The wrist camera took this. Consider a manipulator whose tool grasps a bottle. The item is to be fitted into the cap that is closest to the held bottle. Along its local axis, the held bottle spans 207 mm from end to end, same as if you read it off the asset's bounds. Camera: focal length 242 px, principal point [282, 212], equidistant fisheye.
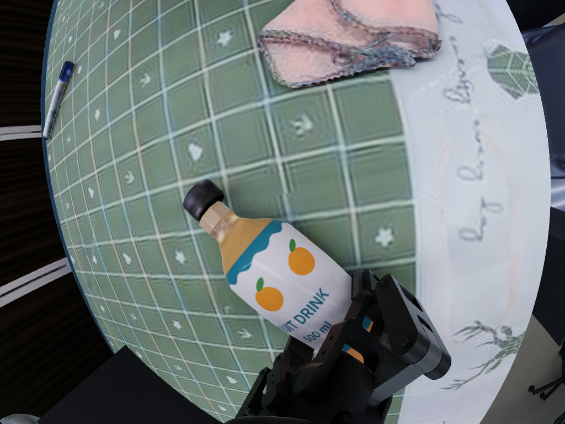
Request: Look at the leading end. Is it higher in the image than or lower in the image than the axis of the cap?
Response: Lower

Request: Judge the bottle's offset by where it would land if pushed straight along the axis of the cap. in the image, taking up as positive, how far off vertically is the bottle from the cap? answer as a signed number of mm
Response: -3.7 mm

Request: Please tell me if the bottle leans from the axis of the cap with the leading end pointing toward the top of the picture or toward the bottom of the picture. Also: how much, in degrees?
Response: 1 deg down

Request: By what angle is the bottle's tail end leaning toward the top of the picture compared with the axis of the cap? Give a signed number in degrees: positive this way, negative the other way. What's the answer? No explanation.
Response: 1

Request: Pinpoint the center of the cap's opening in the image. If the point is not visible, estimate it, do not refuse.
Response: [211, 207]

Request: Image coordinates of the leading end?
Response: [210, 213]

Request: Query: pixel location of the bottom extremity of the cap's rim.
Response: [200, 220]

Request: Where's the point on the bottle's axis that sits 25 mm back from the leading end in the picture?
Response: [235, 235]

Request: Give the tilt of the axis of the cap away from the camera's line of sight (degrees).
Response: 73

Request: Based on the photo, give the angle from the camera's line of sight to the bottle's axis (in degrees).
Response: 75

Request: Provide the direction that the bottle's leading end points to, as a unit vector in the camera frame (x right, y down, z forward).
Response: [-0.77, -0.64, 0.05]

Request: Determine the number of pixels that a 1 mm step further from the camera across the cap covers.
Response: 0.4

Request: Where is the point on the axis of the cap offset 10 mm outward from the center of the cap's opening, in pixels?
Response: [221, 216]

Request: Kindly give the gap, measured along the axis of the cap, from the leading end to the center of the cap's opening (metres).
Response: 0.0021

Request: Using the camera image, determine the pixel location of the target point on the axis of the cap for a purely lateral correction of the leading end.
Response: [213, 209]

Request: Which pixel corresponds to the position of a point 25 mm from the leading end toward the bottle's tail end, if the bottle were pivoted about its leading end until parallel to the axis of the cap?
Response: [234, 235]

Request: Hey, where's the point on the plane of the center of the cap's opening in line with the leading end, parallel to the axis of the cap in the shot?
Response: [208, 211]

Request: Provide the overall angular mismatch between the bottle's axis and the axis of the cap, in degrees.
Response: 1

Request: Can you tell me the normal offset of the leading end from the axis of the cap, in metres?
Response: 0.0037
